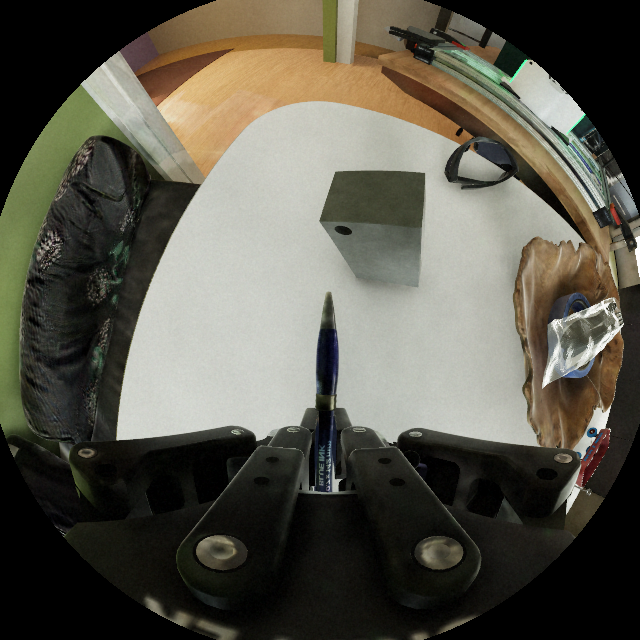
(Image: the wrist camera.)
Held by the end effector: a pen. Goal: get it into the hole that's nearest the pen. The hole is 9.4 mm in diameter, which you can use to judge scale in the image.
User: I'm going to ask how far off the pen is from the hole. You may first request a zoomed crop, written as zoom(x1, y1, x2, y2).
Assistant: zoom(230, 210, 410, 390)
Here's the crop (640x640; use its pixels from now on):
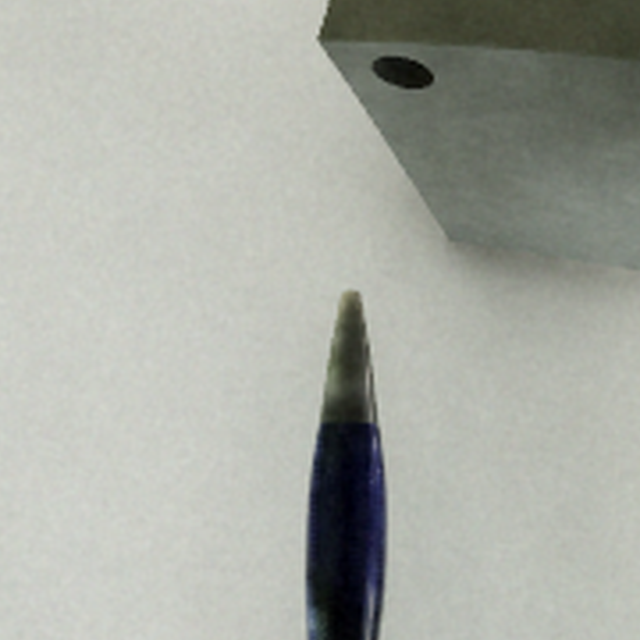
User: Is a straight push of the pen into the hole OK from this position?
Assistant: No. Swing the pen's back end 13 degrees left, pivoting on its leading end. Shift the pen 1 mm left and 6 mm to the near side. Then guide it straight in.
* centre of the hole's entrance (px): [402, 72]
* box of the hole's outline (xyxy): [371, 56, 433, 89]
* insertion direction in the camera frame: [0.25, -0.96, 0.10]
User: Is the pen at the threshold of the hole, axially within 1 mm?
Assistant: no
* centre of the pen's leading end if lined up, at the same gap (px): [348, 280]
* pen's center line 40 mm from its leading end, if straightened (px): [279, 564]
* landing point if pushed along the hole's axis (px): [403, 91]
